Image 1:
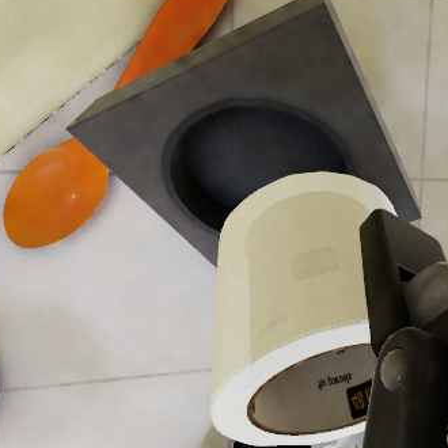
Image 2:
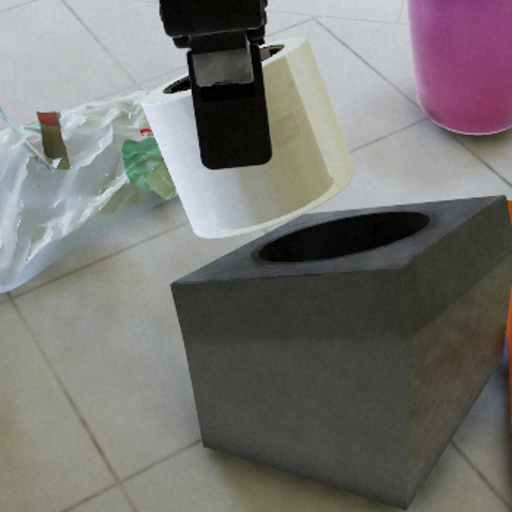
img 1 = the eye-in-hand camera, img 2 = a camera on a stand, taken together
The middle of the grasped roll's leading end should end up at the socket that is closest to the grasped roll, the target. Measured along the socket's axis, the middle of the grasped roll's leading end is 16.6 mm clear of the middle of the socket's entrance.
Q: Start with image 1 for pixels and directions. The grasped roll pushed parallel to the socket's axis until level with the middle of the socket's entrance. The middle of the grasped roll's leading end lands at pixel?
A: (313, 207)
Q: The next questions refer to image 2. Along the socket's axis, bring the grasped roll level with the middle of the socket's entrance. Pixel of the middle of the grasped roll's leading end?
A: (285, 247)
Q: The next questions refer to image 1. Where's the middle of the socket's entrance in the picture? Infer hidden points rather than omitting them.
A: (262, 184)
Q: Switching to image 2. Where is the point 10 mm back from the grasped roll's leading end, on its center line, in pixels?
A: (264, 174)
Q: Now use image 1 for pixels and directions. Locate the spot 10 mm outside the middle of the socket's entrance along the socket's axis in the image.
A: (258, 203)
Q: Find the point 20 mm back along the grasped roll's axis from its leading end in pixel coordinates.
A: (322, 292)
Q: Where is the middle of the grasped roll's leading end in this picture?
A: (312, 241)
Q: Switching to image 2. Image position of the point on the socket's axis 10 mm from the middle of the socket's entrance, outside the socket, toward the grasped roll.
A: (338, 207)
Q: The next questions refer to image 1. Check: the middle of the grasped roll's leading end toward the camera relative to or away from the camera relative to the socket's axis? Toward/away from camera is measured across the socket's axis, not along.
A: Away
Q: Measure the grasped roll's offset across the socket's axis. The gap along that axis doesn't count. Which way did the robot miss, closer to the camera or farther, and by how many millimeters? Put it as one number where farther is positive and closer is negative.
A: +8.3 mm
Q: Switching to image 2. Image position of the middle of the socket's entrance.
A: (344, 235)
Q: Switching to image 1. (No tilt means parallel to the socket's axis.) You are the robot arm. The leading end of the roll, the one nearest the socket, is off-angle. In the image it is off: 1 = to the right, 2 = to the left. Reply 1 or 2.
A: 2
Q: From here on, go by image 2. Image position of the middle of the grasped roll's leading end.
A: (275, 201)
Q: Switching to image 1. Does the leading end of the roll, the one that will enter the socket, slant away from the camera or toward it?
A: away
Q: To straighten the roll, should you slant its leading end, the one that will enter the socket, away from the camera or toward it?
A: toward
